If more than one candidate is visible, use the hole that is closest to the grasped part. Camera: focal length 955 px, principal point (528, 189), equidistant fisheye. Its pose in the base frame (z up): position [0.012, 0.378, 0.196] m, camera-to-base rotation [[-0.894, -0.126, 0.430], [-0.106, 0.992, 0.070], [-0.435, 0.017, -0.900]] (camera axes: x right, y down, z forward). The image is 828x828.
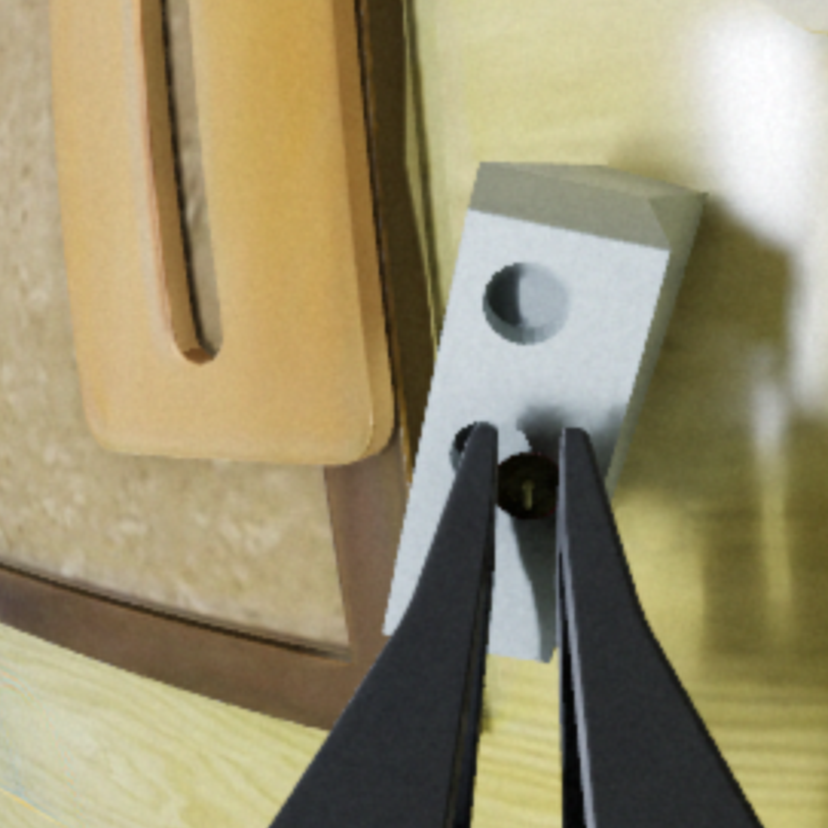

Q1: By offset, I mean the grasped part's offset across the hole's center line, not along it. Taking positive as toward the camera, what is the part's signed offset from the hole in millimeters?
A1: -2.0 mm

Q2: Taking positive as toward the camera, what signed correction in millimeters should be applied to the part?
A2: +2.0 mm

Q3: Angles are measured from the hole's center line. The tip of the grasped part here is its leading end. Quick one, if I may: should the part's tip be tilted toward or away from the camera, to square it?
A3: Toward

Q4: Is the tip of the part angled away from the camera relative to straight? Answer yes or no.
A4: yes

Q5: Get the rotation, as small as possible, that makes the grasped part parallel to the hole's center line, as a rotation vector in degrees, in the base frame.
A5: [-7, -1, -4]

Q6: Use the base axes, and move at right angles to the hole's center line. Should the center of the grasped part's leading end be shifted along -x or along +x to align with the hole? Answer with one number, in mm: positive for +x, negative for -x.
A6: +5.1

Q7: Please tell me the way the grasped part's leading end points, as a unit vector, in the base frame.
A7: [0.44, -0.02, -0.90]

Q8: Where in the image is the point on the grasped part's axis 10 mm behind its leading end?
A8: (527, 507)

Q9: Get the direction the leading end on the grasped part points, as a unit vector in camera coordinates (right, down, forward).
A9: [0.00, -0.09, 1.00]

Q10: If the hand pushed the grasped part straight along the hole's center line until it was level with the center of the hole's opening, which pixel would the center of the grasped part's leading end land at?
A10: (528, 470)
